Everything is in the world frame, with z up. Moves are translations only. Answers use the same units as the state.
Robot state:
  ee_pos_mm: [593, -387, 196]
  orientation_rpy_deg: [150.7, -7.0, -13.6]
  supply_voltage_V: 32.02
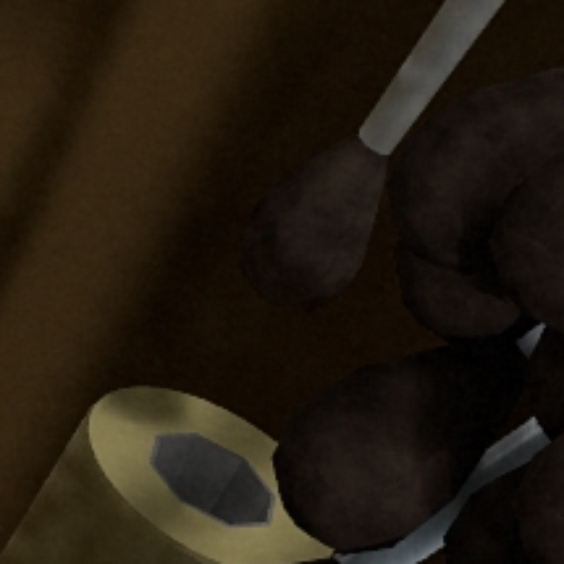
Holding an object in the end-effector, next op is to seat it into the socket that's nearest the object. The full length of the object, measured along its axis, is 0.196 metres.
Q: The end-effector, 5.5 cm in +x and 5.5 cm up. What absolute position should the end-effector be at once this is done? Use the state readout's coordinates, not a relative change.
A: [648, -387, 251]
